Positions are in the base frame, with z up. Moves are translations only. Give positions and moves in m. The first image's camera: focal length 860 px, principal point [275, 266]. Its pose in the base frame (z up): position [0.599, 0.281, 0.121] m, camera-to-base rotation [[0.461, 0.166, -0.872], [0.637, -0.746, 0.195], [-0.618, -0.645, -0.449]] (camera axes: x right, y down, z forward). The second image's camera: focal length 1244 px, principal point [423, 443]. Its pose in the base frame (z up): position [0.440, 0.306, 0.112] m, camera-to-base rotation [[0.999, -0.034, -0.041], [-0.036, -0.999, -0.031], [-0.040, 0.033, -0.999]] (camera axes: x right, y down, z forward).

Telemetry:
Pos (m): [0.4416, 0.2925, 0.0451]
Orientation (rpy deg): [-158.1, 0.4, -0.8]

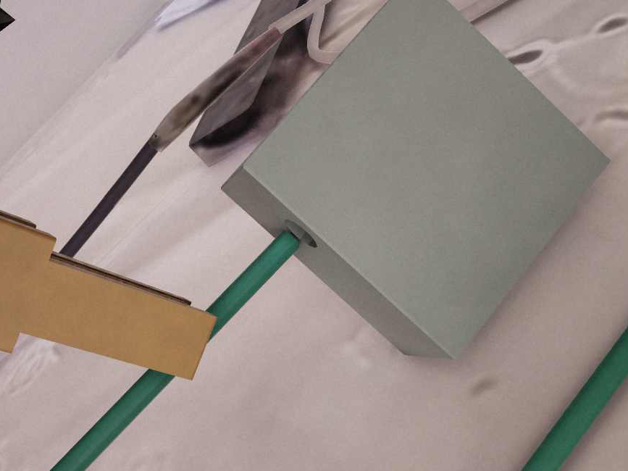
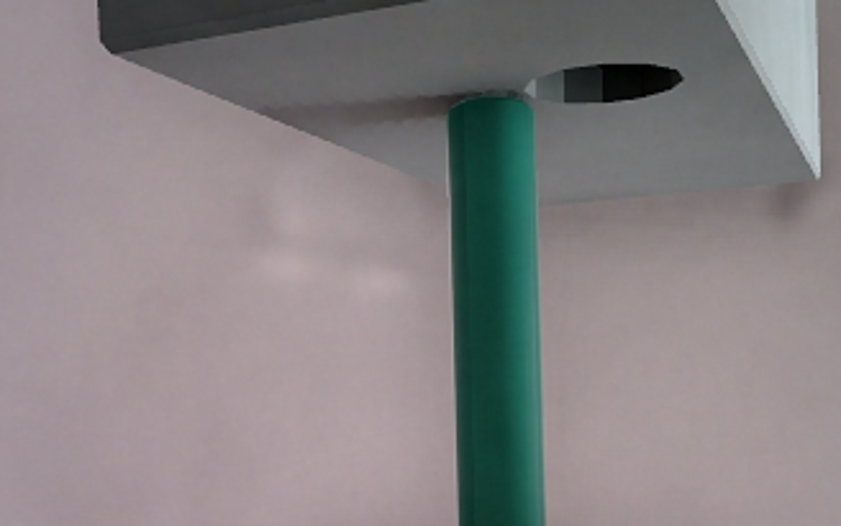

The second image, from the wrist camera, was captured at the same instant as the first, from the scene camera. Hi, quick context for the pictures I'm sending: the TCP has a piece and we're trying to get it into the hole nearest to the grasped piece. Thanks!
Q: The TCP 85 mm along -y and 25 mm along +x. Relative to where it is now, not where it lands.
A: [0.0250, -0.0850, 0.0000]
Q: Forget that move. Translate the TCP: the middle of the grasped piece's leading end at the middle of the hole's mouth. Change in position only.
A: [0.0062, 0.0004, 0.0023]
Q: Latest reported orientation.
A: [-158.1, 0.4, -0.8]
